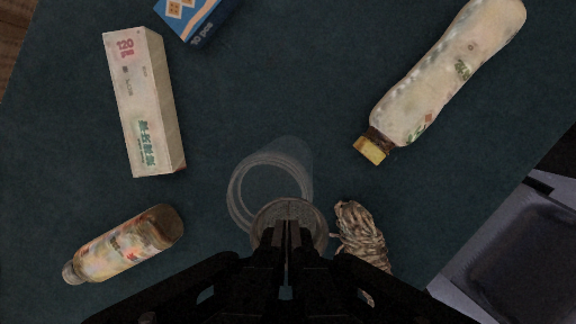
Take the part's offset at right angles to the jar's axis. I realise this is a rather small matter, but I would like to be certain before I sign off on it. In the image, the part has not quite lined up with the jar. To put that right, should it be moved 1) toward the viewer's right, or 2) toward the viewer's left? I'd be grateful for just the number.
2
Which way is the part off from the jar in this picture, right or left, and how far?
Right, 21.5 mm
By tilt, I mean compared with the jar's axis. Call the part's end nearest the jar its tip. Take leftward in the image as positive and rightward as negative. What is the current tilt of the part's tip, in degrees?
5°
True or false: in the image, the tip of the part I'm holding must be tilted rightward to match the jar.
True
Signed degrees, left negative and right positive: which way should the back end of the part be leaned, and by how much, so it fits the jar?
-5°
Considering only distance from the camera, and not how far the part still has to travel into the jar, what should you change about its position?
Move it closer to the camera
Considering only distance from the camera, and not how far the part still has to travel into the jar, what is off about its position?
It is too far from the camera
